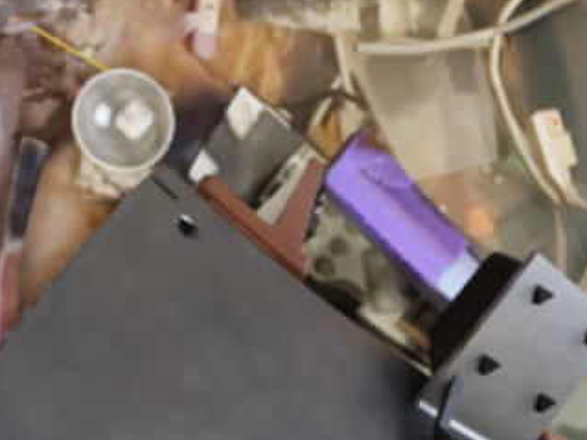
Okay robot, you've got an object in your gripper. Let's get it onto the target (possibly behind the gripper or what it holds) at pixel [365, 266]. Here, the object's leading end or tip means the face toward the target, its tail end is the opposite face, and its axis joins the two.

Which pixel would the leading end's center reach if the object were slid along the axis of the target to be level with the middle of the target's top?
x=370, y=236
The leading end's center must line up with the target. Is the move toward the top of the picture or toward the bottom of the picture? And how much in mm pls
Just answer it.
down, 10 mm
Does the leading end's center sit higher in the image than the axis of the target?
yes
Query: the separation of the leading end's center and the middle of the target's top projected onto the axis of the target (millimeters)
24 mm
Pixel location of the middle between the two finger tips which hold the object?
x=381, y=268
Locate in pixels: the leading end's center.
x=399, y=230
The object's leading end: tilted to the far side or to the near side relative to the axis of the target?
near side
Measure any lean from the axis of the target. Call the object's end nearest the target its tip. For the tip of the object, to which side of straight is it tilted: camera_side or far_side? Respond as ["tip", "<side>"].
["tip", "camera_side"]
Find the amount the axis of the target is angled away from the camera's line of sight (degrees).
24°
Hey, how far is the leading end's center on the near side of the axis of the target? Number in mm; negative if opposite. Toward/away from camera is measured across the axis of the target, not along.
-4
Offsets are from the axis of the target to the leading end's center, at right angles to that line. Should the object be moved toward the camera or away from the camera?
toward the camera
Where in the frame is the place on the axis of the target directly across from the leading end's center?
x=395, y=262
